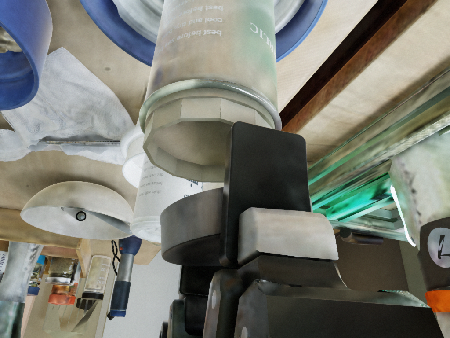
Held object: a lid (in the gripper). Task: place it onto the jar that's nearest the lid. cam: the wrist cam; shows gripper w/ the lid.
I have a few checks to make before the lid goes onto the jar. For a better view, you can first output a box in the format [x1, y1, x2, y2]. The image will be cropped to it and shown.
[90, 10, 370, 290]
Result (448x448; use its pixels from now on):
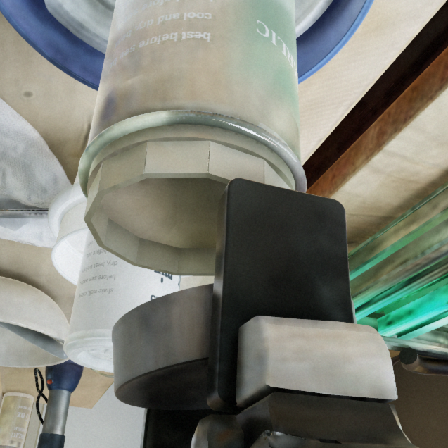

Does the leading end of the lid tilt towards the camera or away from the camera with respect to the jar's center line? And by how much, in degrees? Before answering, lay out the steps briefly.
Leading end at (233, 326)
10 mm back along its center line: (239, 373)
If it were straight, that would be at (231, 373)
The difference has a component of 0.3 px away from the camera
At about 1.32 px/mm, that's 0.3 / 1.32 = 0.2 mm
Its rear end leans asin(0.2 / 10) = 1° that way, so its leading end points towards the camera
Answer: Towards, 1°

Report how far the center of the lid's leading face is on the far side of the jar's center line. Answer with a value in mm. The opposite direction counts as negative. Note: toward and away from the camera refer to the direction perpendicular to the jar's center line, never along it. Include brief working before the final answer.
Leading end at (233, 326), jar at (189, 233)
Gap along the axis ≈ 17.6 mm
Pushed straight on, it lands at (235, 251)
Its miss has a component of 16.0 px away from the camera
Scale that way ≈ 2.2 px/mm
Offset = 16.0 / 2.2 = 7.3 mm
Answer: 7.3

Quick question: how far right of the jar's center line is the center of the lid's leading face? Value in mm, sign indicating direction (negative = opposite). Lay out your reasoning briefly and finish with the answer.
Leading end at (233, 326), jar at (189, 233)
Gap along the axis ≈ 17.6 mm
Pushed straight on, it lands at (235, 251)
Its miss has a component of 46.4 px right
Scale that way ≈ 4.57 px/mm
Offset = 46.4 / 4.57 = 10.2 mm
Answer: 10.2

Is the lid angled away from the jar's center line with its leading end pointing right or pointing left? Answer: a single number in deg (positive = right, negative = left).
-9

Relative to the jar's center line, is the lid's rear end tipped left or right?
Right

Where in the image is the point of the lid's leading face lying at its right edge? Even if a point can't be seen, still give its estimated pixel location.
(349, 314)

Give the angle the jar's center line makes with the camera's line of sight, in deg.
60°
